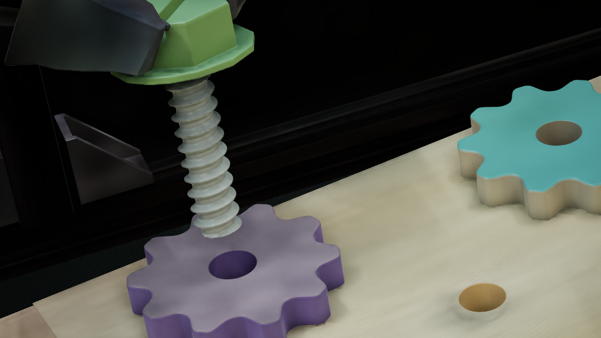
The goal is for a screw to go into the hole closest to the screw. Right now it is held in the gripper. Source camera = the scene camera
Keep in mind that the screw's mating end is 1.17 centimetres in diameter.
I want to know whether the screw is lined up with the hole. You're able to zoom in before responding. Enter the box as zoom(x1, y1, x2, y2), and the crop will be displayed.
zoom(60, 28, 370, 338)
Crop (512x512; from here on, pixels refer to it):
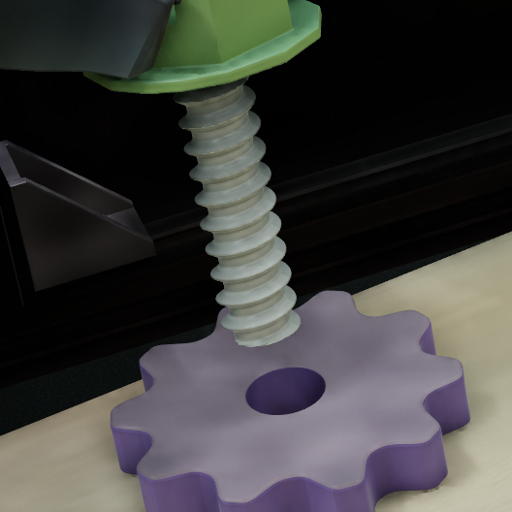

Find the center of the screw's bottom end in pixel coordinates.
(266,332)

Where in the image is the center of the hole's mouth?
(285,390)

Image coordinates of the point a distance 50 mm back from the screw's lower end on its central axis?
(201,17)

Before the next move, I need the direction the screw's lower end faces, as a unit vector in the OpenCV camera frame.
[0.17, 0.91, 0.38]

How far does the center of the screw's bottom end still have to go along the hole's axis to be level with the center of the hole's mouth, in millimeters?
10 mm

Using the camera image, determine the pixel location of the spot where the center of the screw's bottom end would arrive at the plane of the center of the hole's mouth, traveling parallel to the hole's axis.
(277,386)

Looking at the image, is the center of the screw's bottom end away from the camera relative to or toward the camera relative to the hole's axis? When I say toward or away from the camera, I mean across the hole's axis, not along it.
Away

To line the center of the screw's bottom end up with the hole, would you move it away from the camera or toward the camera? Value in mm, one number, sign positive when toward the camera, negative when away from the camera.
1

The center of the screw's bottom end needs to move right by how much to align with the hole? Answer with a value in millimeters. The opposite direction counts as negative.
1

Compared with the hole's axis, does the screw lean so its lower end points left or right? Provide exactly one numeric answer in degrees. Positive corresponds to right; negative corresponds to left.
0.4

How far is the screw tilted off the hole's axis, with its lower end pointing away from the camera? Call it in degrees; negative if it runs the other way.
-10.3
